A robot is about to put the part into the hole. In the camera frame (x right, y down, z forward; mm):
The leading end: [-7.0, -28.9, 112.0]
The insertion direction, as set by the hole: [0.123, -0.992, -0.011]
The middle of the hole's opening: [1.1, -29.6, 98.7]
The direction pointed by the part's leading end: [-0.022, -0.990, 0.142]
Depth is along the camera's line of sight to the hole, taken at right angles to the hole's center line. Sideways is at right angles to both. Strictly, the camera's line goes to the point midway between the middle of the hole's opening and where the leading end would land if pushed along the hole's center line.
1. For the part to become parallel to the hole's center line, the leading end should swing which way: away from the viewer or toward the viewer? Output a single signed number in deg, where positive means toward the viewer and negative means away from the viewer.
+9
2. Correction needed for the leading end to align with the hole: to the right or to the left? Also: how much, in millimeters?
Right, 7.1 mm
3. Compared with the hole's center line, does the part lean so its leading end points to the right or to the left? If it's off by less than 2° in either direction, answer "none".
Left
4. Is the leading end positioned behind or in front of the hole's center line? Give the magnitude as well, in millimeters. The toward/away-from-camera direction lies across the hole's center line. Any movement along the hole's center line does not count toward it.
Behind, 13.7 mm
